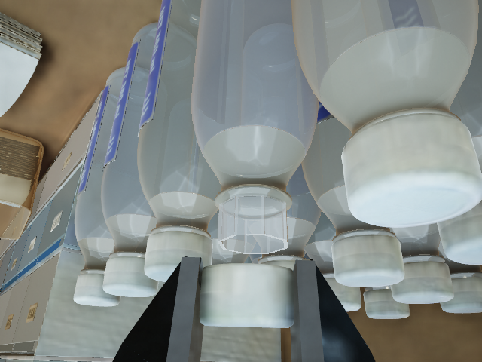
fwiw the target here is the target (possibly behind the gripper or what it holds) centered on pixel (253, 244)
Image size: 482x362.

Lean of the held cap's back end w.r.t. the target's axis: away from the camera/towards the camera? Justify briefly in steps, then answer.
If it were straight, the held cap would be seen about 77° from end-on
It's seen about 82° from end-on
Its back end leans 82 - 77 = 5° away from the camera, so its leading end points towards the camera
Final answer: Away
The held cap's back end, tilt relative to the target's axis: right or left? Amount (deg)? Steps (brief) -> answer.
Leading end at [247, 270]
10 mm back along its center line: [247, 300]
If it were straight, that would be at [247, 300]
The difference has a component of 0.1 px left
At about 2.95 px/mm, that's 0.1 / 2.95 = 0.0 mm
Its back end leans asin(0.0 / 10) = 0° that way
Final answer: 0 deg
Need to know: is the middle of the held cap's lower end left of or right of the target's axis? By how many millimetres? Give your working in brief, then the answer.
Leading end at [247, 270], target at [253, 244]
Gap along the axis ≈ 10.2 mm
Pushed straight on, it lands at [248, 242]
Its miss has a component of 5.3 px left
Scale that way ≈ 2.73 px/mm
Offset = 5.3 / 2.73 = 1.9 mm
Final answer: Left, 1.9 mm
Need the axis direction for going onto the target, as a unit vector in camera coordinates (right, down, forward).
[0.02, -0.89, 0.45]
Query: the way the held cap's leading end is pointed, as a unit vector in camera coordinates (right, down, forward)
[0.03, -0.93, 0.37]
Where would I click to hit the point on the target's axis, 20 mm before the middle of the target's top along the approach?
[252, 301]
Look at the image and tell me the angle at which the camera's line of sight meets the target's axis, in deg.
73 deg
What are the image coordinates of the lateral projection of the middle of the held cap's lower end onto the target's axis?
[253, 272]
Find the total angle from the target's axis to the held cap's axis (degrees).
5 deg
